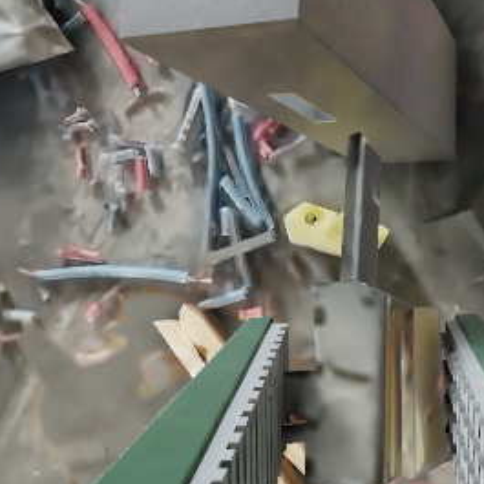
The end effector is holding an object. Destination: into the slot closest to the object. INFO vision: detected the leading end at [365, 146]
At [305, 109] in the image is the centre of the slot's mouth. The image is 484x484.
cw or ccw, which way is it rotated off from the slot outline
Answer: cw
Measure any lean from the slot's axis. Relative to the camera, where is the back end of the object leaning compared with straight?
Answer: Toward the camera
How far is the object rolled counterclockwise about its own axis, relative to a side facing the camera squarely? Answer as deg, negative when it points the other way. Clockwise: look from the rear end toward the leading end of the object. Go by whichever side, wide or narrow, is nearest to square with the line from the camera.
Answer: +15
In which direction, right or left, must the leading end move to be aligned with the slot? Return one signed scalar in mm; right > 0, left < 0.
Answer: -13.4
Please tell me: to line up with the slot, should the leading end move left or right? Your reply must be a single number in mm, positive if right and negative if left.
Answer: -13.4
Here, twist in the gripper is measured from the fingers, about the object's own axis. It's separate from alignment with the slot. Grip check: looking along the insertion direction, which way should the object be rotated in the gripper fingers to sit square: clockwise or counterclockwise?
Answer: Clockwise
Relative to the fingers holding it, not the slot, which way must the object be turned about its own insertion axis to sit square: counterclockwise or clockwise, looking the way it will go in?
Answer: Clockwise
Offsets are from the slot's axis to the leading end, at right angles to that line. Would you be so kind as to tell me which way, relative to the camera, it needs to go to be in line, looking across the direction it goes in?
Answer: Away from the camera
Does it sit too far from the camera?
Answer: No.
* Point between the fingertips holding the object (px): [365, 381]
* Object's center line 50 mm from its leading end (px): [359, 391]
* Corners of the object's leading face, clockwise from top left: [348, 132], [359, 131], [381, 159], [371, 159]
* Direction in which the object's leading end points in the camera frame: [0.02, -0.97, 0.26]
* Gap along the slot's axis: 8.8 mm
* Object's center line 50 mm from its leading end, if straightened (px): [359, 387]
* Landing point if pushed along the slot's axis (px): [367, 106]
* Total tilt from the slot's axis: 7°
